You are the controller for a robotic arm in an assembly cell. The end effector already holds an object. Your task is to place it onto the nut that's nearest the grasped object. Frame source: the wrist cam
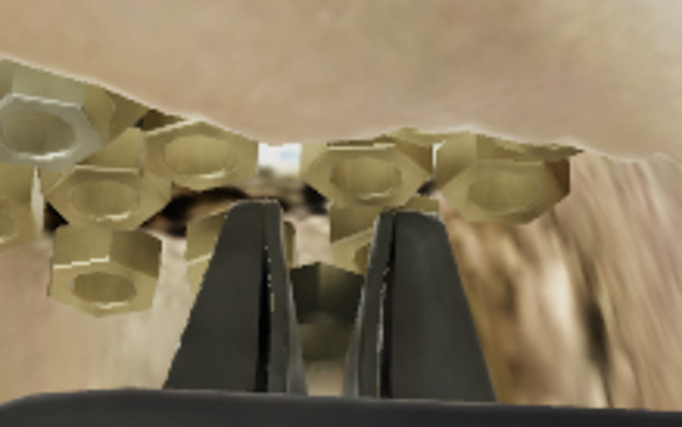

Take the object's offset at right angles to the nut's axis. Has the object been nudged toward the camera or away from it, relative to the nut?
Away from it
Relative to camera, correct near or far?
Near
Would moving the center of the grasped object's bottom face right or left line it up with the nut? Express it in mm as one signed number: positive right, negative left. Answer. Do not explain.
-8.4
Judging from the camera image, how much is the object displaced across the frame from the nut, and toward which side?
8.4 mm toward the right
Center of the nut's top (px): (199, 158)
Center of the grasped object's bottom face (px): (319, 293)
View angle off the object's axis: 60°
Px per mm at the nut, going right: 14.8
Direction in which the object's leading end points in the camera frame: [0.05, -0.83, 0.55]
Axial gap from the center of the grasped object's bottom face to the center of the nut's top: 8.6 mm
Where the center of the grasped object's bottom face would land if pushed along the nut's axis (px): (321, 184)
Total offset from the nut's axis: 8.8 mm
